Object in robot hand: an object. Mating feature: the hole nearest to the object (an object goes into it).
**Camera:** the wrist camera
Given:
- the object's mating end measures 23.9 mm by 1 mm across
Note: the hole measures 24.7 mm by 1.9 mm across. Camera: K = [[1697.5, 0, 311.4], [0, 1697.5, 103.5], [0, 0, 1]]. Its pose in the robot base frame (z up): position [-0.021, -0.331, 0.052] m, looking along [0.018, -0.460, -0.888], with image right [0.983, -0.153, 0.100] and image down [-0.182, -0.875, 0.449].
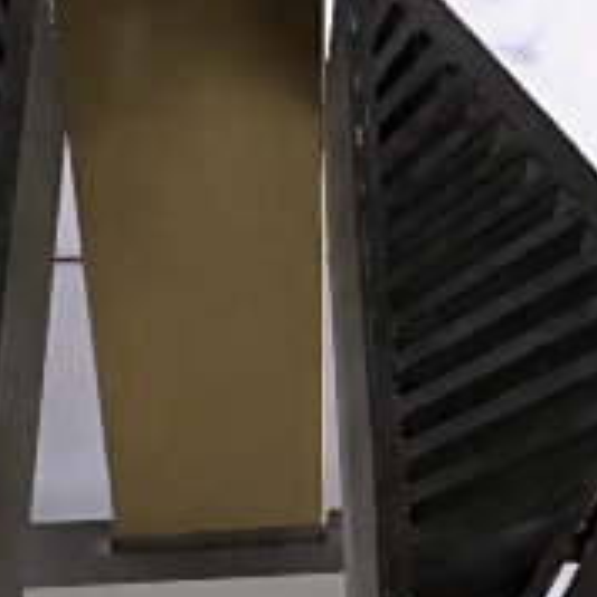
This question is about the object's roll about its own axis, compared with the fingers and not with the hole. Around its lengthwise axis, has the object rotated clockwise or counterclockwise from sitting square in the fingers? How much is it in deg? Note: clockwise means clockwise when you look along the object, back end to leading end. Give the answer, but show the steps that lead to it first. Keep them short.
Across its leading end, its midline runs from [114, 533] to [326, 521]
Square in the fingers, that would run from [115, 530] to [326, 524]
So it's rolled about 2° counterclockwise
So: 2 degrees counterclockwise

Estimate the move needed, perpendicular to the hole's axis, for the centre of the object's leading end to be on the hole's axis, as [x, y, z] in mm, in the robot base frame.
[-0.3, -0.1, 0.3]

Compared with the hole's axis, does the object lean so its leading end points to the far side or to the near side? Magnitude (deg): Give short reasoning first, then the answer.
If it were straight, the object would be seen about 26° from end-on
It's seen about 39° from end-on
Its back end leans 39 - 26 = 13° to the far side, so its leading end points to the near side
So: 13 degrees to the near side

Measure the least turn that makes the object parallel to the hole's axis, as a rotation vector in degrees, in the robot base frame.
[13, -1, -3]

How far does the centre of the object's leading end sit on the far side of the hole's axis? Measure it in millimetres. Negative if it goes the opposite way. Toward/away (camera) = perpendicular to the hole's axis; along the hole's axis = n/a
0.3

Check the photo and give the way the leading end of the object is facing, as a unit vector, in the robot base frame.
[-0.13, -0.98, -0.18]

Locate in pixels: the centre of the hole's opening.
[218, 540]

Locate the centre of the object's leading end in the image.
[221, 527]

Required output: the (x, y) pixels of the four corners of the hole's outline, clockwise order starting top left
[109, 537], [326, 527], [327, 542], [109, 553]

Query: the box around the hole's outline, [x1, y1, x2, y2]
[109, 527, 327, 553]

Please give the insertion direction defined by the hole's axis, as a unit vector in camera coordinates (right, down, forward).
[-0.06, 0.64, 0.77]

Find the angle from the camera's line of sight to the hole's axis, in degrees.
25

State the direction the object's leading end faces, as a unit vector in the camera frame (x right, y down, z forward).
[0.01, 0.80, 0.60]

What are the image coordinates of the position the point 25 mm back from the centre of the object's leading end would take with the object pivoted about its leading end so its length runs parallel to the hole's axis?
[226, 418]
